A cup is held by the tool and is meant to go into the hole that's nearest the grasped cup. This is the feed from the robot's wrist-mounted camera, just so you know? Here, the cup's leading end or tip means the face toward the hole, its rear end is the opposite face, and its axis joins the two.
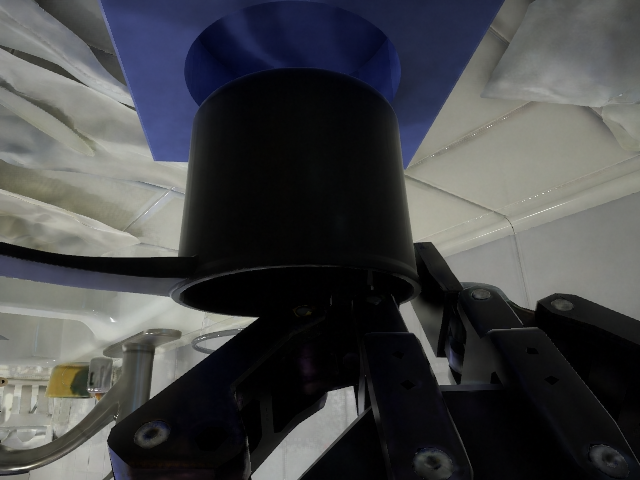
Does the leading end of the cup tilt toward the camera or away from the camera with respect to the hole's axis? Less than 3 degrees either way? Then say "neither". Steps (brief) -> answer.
Leading end at [295, 125]
50 mm back along its center line: [300, 262]
If it were straight, that would be at [298, 260]
The difference has a component of 1.6 px away from the camera
At about 1.0 px/mm, that's 1.6 / 1.0 = 1.6 mm
Its rear end leans asin(1.6 / 50) = 2° that way, so its leading end points toward the camera
Answer: neither

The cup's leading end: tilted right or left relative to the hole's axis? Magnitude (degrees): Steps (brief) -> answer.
Leading end at [295, 125]
50 mm back along its center line: [300, 262]
If it were straight, that would be at [298, 260]
The difference has a component of 2.0 px right
At about 3.15 px/mm, that's 2.0 / 3.15 = 0.6 mm
Its rear end leans asin(0.6 / 50) = 1° that way, so its leading end points left
Answer: 1 degree left

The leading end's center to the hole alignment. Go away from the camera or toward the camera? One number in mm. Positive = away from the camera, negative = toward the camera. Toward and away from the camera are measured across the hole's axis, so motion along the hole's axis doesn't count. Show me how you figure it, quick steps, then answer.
Leading end at [295, 125], hole at [294, 86]
Gap along the axis ≈ 11.8 mm
Pushed straight in, it lands at [294, 97]
Its miss has a component of 11.8 px away from the camera
Scale that way ≈ 1.79 px/mm
Offset = 11.8 / 1.79 = 6.6 mm
Answer: -6.6
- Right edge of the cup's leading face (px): [390, 123]
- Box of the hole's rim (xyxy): [184, 0, 400, 142]
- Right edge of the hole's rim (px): [399, 85]
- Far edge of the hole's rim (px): [295, 143]
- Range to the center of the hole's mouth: 18.3 cm
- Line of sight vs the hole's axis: 52 degrees
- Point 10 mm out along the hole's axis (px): [294, 110]
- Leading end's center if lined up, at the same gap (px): [294, 114]
